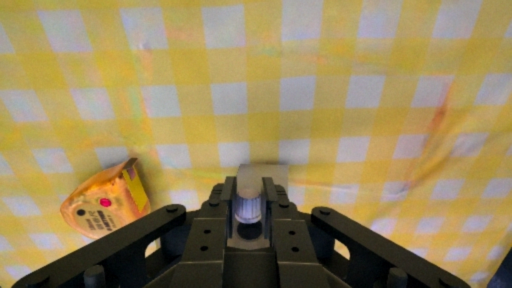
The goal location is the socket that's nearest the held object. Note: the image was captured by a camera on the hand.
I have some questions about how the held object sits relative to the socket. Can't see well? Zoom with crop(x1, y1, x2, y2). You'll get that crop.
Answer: crop(190, 180, 290, 280)
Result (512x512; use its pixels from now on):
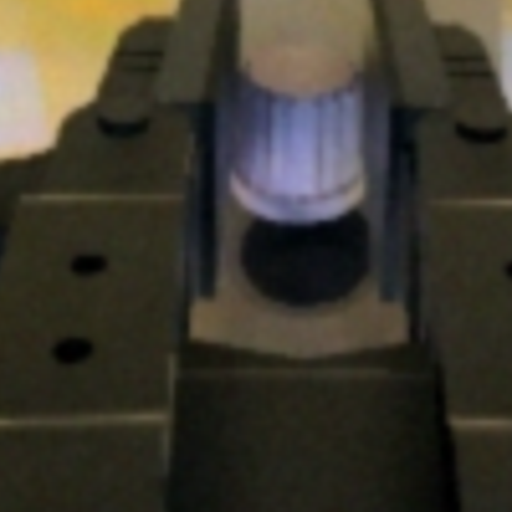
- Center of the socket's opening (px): (308, 248)
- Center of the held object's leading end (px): (298, 183)
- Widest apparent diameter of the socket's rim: 138 px
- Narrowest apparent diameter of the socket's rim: 109 px
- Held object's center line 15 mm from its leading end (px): (301, 78)
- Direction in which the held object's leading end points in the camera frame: [-0.03, 0.96, 0.28]
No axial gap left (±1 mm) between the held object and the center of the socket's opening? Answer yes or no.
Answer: No
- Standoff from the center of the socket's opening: 9 mm
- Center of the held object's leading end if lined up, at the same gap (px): (303, 198)
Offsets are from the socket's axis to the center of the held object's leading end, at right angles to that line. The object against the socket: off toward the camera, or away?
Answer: away
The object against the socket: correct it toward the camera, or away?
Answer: toward the camera
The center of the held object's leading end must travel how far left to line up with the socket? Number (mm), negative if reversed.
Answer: 0
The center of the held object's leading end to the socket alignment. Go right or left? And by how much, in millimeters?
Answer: 0 mm
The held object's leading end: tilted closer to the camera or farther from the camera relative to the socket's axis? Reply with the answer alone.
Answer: Closer
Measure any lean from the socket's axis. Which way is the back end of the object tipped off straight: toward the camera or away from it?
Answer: The back end is tipped away from the camera.
